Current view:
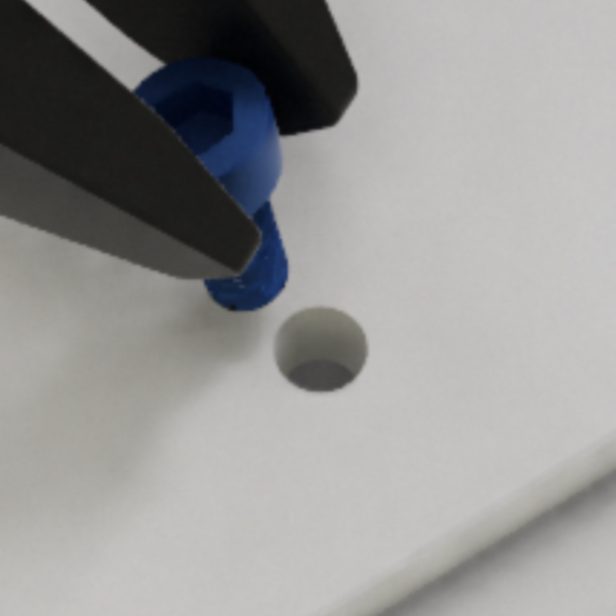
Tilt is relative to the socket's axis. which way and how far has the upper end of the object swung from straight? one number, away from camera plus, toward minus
+3°

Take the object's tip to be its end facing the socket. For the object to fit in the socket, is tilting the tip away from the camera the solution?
Yes

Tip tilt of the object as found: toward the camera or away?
As found, the tip is tilted 3° toward the camera.

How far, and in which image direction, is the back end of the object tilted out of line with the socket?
7° to the left

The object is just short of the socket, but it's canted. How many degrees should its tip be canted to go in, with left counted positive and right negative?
+7°

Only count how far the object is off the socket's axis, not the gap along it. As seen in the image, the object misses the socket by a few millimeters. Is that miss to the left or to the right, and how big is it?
To the left, 7 mm

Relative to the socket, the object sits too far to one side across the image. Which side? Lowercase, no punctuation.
left

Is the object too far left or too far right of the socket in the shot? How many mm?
Left, 7 mm

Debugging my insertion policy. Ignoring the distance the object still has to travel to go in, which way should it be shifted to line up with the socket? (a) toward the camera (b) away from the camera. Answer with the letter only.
a
